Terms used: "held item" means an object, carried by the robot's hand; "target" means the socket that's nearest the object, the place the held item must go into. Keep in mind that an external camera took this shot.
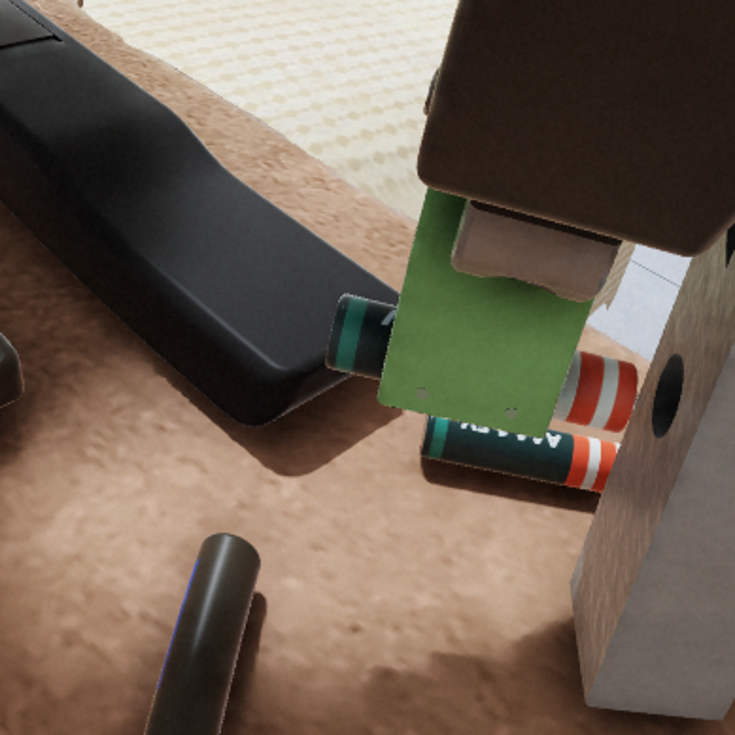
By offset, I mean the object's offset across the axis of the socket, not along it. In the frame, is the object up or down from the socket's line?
It's down from the line in the frame.
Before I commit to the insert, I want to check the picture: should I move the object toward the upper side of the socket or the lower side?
Move it toward the upper side in the picture.
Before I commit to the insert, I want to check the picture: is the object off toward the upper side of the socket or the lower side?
It's off toward the lower side in the picture.
